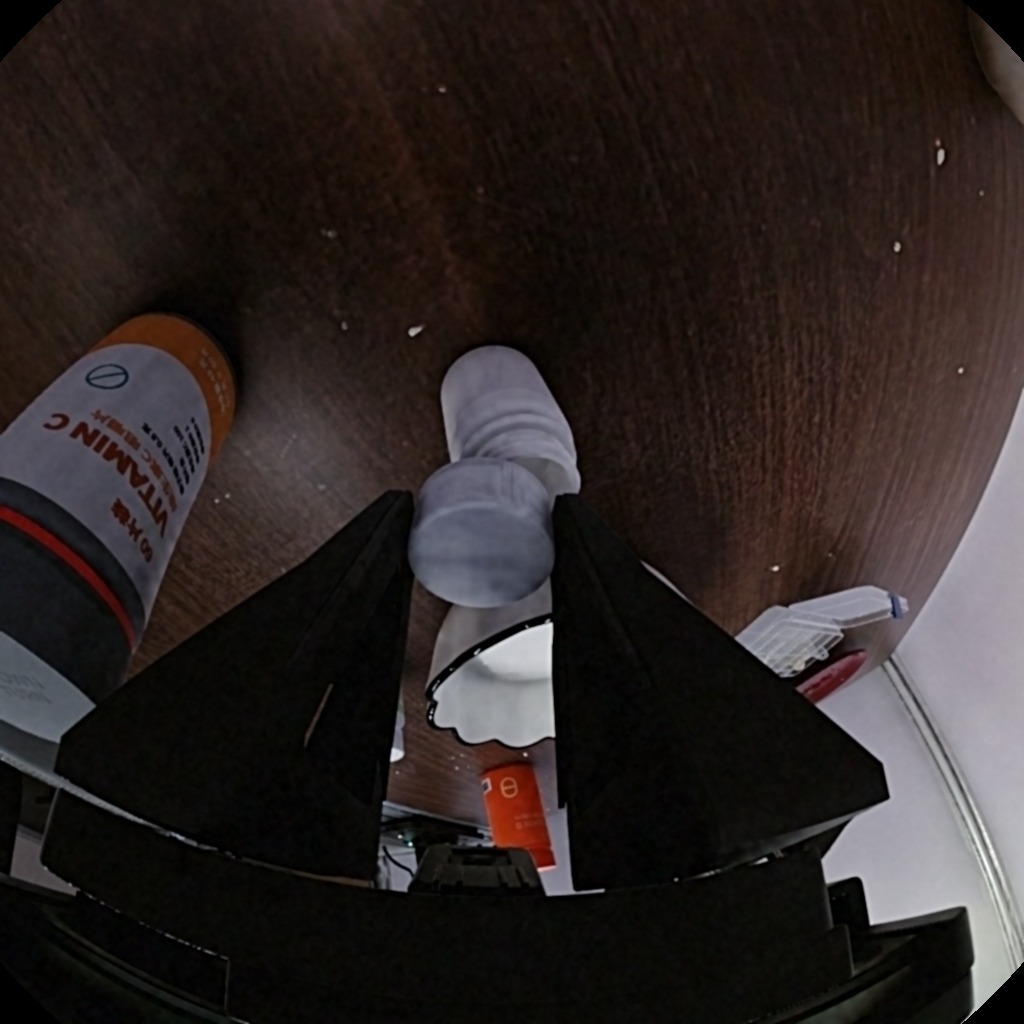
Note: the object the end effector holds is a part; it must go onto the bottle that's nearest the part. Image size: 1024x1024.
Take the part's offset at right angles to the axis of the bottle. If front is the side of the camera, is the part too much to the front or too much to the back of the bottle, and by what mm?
Too much to the front, 3 mm.

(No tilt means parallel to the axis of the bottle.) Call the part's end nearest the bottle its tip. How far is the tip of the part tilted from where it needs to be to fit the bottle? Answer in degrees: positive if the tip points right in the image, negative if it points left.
+9°

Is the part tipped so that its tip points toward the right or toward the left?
Its tip points toward the right.

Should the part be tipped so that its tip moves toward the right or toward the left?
Its tip should move toward the left.

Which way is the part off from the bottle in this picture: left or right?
left

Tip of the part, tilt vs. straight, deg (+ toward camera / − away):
-6°

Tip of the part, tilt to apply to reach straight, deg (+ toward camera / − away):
6°
